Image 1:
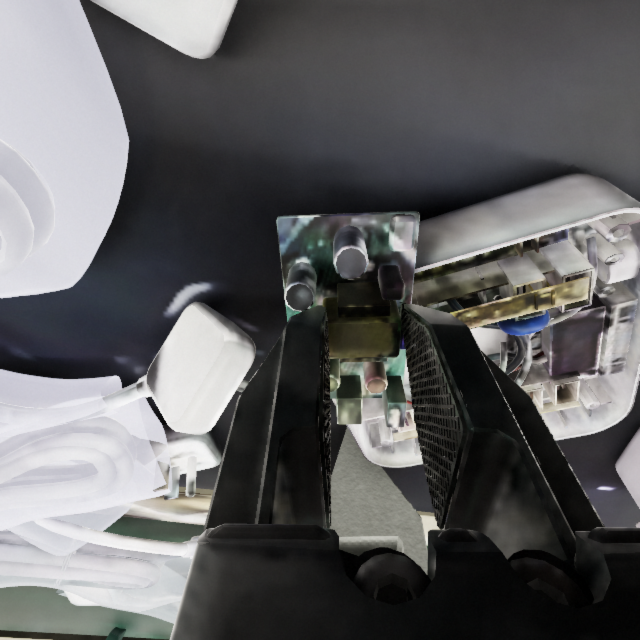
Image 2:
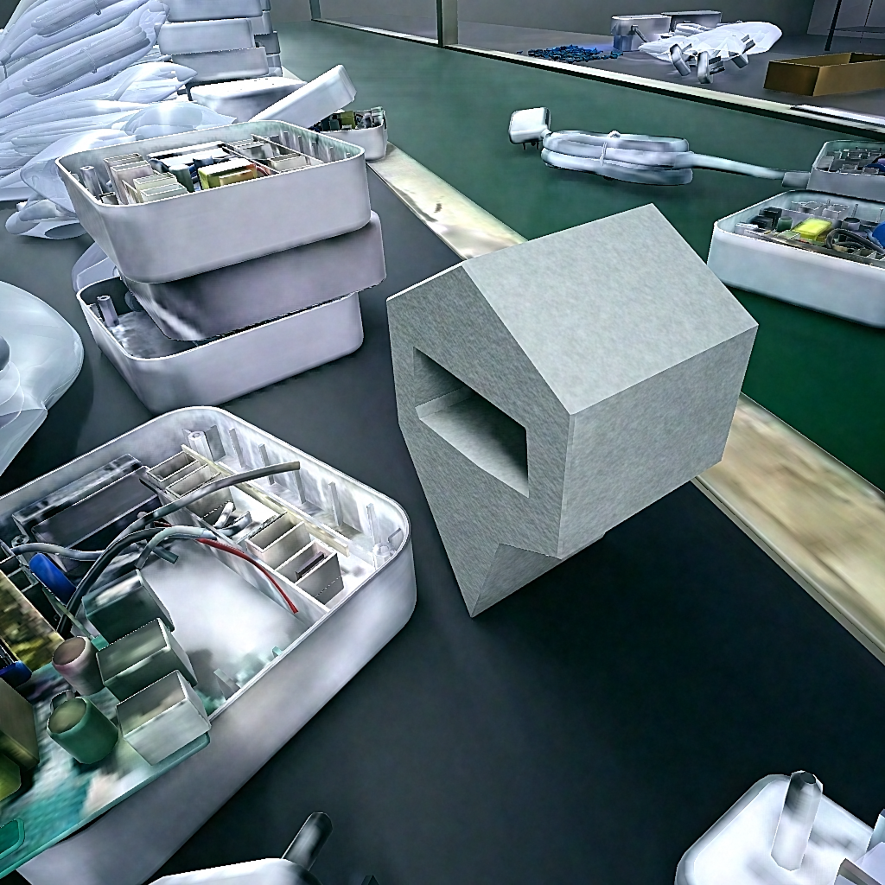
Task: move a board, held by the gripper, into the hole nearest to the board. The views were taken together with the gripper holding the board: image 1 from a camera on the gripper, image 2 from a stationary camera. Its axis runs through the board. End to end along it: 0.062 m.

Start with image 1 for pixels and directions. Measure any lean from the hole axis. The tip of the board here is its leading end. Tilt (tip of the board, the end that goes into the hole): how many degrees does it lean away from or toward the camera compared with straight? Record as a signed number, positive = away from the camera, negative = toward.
-7°

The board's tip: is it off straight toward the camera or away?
Toward, by 7°.

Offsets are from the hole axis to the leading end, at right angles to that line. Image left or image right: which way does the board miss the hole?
Image right

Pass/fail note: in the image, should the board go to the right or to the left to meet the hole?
To the left

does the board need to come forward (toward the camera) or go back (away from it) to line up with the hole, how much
forward, 22.4 mm

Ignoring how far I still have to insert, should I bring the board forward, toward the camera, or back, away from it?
I should bring it forward.

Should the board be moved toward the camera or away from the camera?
toward the camera

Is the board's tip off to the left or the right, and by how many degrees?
The left, 2°

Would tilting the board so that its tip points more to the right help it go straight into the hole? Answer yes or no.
yes
